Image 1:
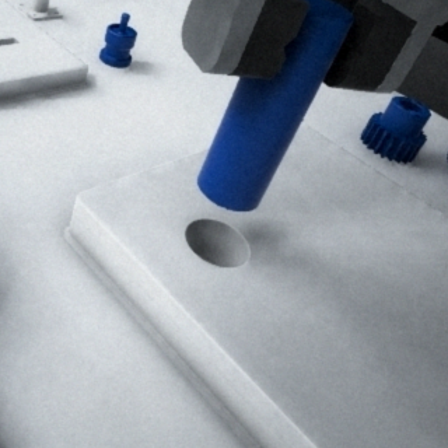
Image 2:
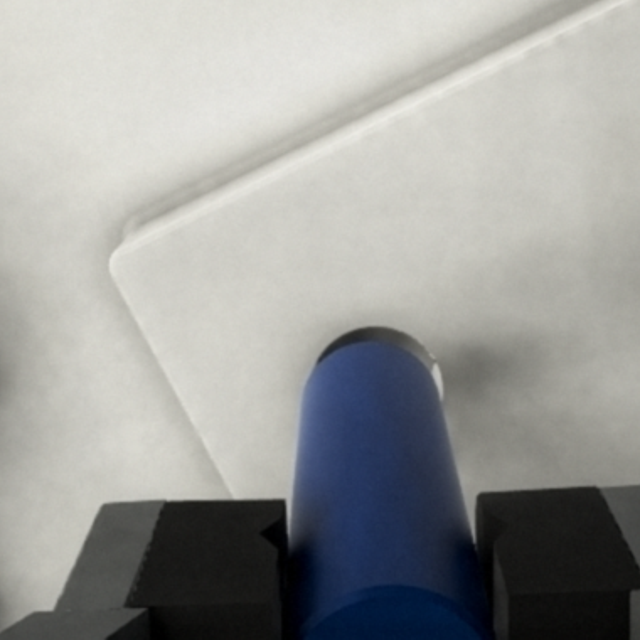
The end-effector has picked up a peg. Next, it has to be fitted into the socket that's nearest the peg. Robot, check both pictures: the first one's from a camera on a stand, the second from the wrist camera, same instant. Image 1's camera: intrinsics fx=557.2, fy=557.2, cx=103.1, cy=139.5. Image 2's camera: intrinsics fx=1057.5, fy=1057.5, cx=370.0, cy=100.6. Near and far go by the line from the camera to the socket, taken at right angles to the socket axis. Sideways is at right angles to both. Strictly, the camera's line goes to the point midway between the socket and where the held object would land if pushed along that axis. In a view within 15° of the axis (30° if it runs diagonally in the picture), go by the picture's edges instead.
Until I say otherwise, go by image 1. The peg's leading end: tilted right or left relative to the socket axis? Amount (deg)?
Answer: 1 deg left
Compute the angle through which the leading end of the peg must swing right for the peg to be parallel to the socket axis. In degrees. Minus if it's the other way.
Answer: 1
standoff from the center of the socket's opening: 13.7 mm
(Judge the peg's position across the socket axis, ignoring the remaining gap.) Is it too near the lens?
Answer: No
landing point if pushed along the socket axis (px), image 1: [210, 231]
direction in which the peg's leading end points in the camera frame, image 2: [-0.03, -0.12, 0.99]
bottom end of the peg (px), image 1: [227, 191]
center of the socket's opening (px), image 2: [376, 390]
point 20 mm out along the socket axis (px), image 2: [375, 464]
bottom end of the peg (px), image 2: [370, 407]
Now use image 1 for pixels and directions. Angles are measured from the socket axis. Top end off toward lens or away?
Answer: away
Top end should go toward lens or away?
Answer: toward
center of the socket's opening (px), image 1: [217, 241]
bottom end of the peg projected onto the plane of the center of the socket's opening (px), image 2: [371, 361]
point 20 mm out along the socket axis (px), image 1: [245, 181]
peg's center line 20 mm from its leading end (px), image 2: [376, 492]
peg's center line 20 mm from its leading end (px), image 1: [259, 123]
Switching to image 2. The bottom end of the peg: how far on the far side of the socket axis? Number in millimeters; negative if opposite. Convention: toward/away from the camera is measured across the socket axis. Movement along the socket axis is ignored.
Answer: -3.8
